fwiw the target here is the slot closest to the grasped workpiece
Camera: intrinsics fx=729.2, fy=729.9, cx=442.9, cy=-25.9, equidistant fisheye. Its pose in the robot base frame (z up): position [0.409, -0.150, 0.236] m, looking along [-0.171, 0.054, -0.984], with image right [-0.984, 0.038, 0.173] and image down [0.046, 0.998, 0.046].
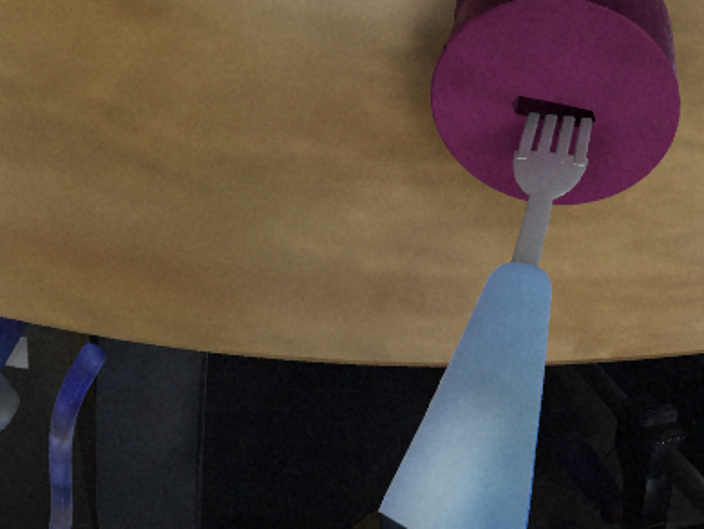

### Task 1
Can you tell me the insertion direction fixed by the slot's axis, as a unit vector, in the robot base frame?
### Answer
[-0.39, -0.35, -0.86]

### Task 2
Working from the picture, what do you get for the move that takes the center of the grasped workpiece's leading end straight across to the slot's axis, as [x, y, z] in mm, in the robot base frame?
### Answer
[1.9, -0.8, -0.5]

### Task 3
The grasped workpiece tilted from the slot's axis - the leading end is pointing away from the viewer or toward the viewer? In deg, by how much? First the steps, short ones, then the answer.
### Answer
If it were straight, the grasped workpiece would be seen about 35° from end-on
It's seen about 38° from end-on
Its back end leans 38 - 35 = 3° away from the viewer, so its leading end points toward the viewer
Answer: 3° toward

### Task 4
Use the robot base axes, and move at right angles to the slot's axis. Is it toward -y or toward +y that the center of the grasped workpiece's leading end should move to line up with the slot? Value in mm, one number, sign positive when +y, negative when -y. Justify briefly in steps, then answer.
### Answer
Move to the right ≈ -2.0 mm, along [-0.92, 0.16, 0.35]
Move away from the viewer ≈ -0.5 mm, along [0.01, 0.93, -0.38]
y: -2.0 × 0.16 + -0.5 × 0.93 = -0.8 mm
Answer: -0.8

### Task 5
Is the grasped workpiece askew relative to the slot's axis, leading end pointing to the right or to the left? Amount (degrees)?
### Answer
2° right

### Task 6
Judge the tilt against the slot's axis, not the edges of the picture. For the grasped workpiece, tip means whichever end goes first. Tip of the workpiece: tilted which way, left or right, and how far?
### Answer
2° to the right

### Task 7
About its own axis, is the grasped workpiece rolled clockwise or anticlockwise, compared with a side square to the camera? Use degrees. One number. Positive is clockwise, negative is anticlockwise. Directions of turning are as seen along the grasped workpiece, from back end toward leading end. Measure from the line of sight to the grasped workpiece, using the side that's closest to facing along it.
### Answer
-8

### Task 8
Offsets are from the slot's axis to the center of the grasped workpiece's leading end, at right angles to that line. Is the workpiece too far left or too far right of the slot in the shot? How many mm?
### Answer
Right, 2.0 mm

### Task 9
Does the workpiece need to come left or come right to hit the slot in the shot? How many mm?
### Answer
Left, 2.0 mm
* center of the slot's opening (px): [553, 112]
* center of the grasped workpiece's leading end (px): [560, 116]
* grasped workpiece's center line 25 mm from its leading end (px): [546, 178]
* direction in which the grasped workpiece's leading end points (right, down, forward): [0.26, -0.44, 0.86]

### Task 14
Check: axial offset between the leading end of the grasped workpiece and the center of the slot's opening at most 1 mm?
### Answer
yes
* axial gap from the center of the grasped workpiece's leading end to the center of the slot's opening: 0.8 mm
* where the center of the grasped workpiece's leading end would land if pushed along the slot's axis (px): [560, 114]
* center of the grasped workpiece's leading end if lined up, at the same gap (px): [553, 113]
